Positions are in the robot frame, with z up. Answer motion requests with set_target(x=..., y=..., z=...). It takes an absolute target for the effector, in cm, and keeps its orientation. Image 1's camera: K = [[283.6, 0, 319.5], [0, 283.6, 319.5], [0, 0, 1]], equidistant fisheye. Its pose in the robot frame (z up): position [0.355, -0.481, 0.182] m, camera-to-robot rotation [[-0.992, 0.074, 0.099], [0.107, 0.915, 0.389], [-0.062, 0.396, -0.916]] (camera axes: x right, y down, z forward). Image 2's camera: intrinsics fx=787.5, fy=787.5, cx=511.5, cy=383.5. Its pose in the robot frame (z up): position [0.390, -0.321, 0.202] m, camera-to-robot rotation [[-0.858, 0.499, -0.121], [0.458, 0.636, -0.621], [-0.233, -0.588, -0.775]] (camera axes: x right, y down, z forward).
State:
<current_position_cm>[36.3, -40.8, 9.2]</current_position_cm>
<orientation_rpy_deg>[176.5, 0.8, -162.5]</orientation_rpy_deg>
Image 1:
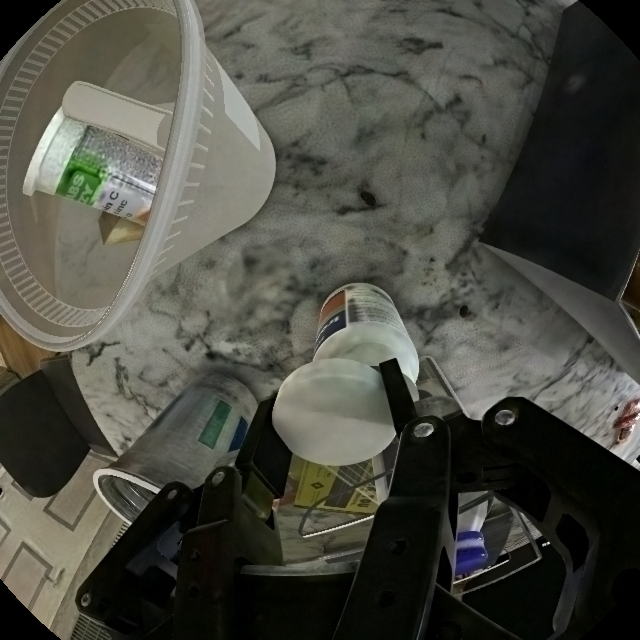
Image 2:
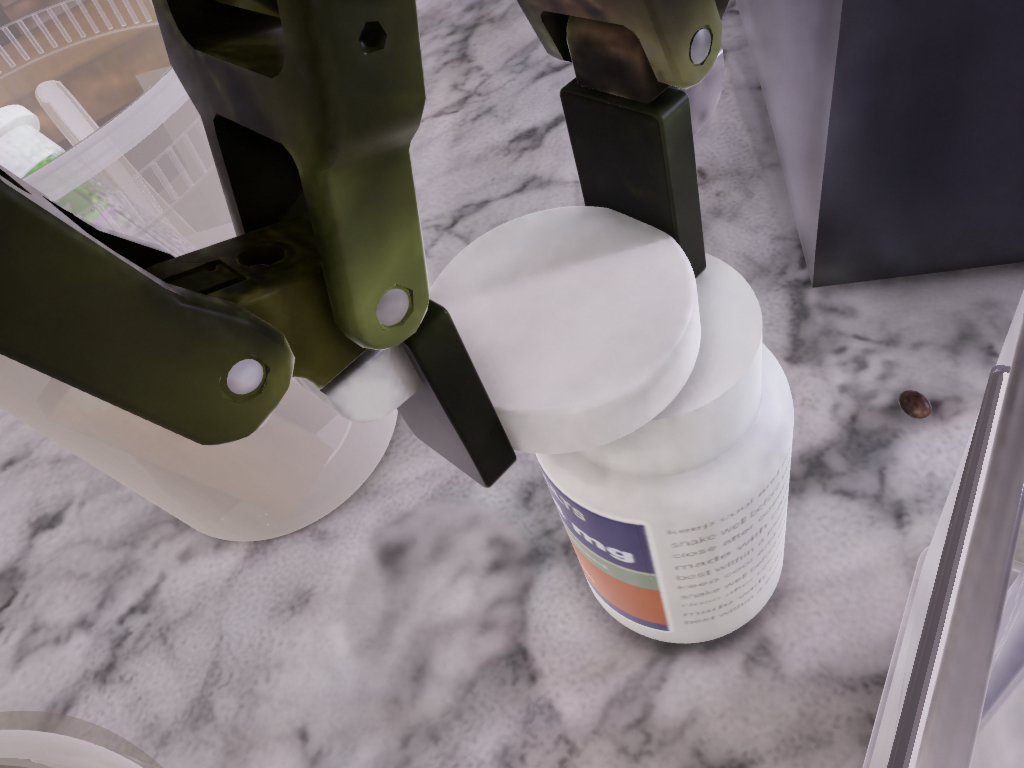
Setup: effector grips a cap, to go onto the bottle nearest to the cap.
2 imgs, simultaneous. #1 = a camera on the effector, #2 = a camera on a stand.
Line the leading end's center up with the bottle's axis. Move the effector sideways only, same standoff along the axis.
set_target(x=34.9, y=-40.5, z=9.2)
